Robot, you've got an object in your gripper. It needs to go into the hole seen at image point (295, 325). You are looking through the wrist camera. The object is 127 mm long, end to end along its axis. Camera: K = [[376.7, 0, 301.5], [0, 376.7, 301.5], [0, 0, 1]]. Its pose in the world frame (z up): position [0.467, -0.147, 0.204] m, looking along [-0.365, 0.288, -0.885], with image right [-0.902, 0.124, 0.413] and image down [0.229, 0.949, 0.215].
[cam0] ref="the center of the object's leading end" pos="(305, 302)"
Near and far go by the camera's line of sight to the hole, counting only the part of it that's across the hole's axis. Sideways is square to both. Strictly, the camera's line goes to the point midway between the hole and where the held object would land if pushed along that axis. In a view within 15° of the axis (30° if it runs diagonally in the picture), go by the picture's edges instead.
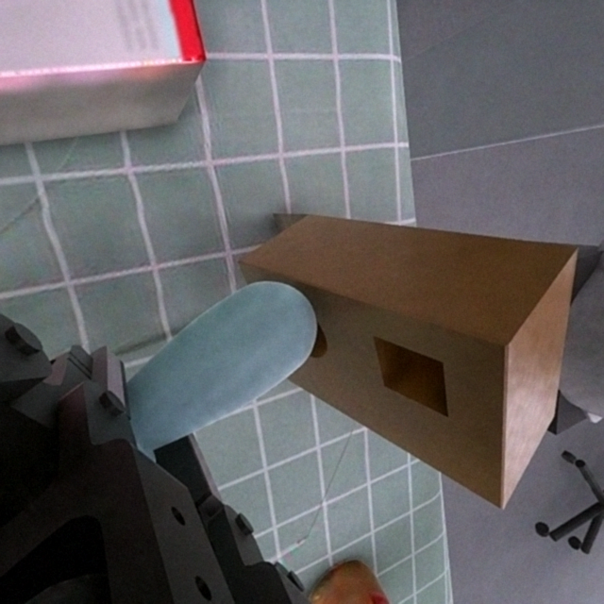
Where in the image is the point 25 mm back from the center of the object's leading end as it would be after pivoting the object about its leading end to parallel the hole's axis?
(248, 348)
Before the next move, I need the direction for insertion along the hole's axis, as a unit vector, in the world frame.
[-0.92, -0.30, -0.25]
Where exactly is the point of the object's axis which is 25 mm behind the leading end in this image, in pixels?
(244, 345)
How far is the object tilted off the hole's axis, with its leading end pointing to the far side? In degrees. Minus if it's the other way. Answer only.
-6
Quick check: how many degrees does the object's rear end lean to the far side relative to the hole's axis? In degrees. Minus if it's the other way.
+6
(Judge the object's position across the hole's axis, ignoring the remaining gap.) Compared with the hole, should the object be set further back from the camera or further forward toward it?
Further back
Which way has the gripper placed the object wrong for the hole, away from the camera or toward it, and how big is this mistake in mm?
Toward the camera, 20.9 mm.
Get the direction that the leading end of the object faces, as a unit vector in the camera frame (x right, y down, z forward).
[0.76, -0.53, 0.37]
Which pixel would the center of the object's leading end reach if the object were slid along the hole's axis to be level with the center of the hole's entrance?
(308, 300)
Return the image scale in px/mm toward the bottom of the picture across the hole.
2.6
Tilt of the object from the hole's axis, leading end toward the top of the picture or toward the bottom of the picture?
Down
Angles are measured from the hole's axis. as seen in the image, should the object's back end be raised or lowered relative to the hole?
it should be lowered.
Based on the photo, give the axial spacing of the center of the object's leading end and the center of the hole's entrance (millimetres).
1.6 mm
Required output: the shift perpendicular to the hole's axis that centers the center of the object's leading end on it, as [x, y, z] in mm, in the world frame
[-0.2, 13.8, -16.2]
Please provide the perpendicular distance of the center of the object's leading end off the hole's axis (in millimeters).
21.3 mm
